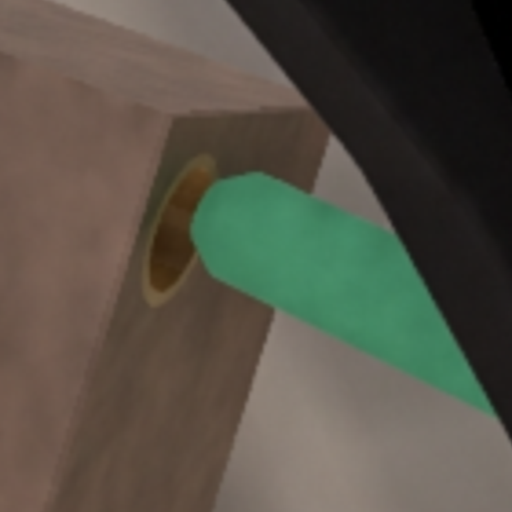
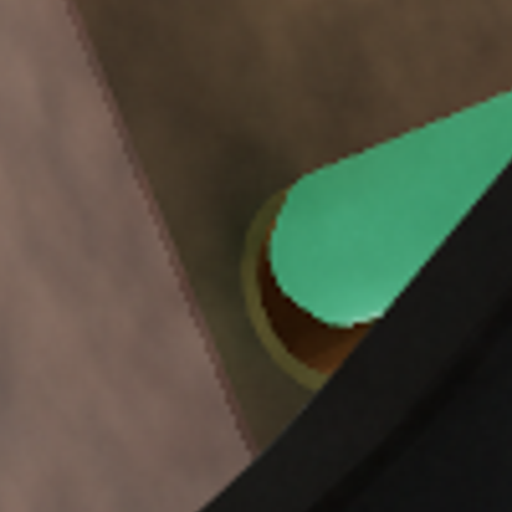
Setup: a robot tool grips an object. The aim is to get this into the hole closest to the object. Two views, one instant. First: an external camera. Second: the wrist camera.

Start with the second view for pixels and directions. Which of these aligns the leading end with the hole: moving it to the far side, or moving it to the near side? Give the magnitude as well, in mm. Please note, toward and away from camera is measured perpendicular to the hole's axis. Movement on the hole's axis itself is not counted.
2 mm to the far side

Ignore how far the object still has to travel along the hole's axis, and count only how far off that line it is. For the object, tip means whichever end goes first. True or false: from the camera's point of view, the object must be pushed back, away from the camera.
True

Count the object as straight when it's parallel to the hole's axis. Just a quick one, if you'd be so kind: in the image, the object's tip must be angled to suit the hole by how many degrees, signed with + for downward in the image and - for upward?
+5°

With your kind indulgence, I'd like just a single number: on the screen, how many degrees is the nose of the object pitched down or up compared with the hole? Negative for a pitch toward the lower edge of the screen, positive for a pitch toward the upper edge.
+5°

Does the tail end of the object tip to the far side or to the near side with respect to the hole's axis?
far side
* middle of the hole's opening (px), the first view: [180, 230]
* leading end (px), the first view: [210, 211]
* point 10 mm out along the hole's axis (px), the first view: [299, 275]
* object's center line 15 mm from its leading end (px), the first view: [379, 292]
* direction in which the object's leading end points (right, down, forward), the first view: [-0.81, -0.37, 0.46]
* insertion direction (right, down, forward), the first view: [-0.86, -0.31, 0.40]
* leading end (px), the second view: [302, 258]
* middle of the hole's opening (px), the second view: [325, 286]
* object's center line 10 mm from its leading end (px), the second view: [428, 212]
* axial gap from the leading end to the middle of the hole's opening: 1 mm
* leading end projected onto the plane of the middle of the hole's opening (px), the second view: [290, 264]
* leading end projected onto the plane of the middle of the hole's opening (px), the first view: [197, 206]
